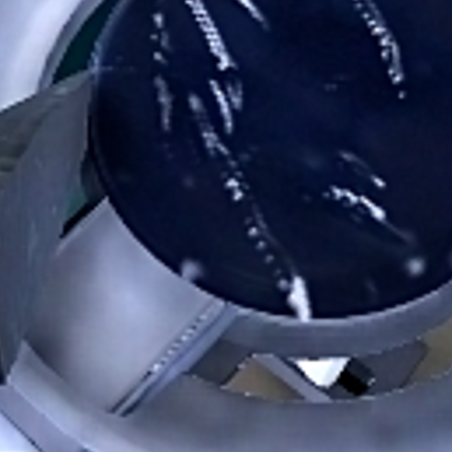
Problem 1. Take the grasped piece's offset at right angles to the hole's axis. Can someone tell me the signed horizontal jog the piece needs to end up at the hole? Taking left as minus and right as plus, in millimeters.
+14 mm
